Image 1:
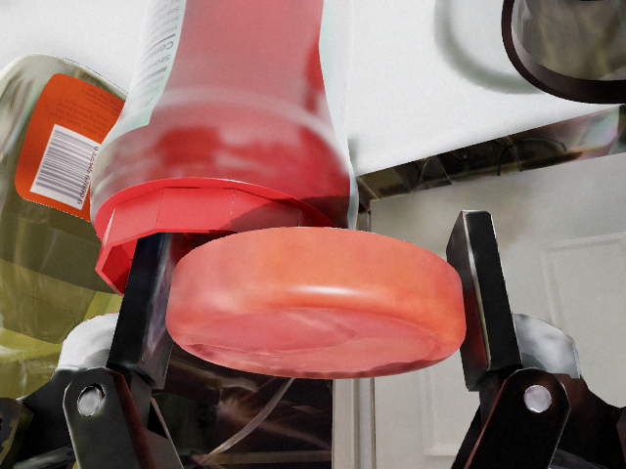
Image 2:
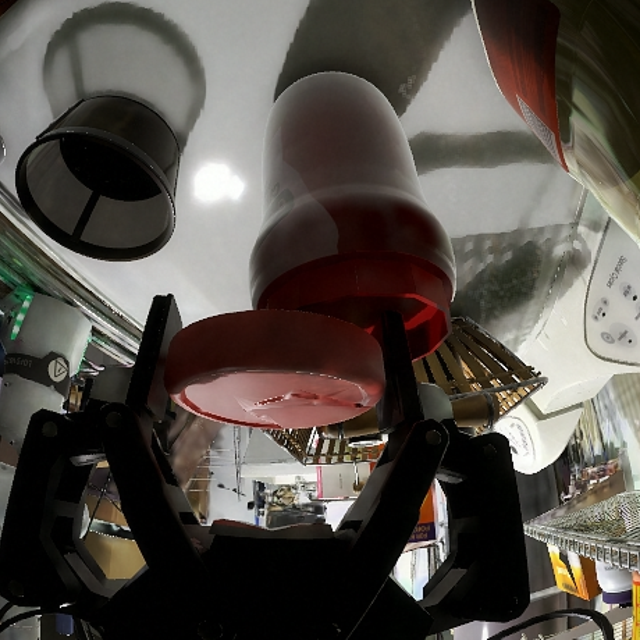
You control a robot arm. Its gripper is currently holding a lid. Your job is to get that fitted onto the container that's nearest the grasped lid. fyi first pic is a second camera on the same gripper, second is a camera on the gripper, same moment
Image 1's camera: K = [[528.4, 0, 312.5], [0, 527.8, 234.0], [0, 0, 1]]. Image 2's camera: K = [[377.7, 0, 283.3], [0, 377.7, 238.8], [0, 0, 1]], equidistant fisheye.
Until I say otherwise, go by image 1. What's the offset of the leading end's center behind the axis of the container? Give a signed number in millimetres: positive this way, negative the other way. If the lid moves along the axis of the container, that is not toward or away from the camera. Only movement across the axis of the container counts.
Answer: -11

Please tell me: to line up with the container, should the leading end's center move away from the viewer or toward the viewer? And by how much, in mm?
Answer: 11 mm away

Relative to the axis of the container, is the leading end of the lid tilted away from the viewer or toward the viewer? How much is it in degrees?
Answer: 1° toward
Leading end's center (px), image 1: (316, 291)
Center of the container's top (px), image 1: (218, 286)
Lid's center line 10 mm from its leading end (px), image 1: (315, 333)
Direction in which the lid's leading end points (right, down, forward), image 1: [0.04, -0.88, 0.46]
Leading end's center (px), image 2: (274, 363)
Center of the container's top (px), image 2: (359, 344)
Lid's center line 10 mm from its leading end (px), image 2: (274, 394)
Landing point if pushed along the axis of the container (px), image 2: (275, 351)
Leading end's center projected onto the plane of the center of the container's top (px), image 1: (317, 275)
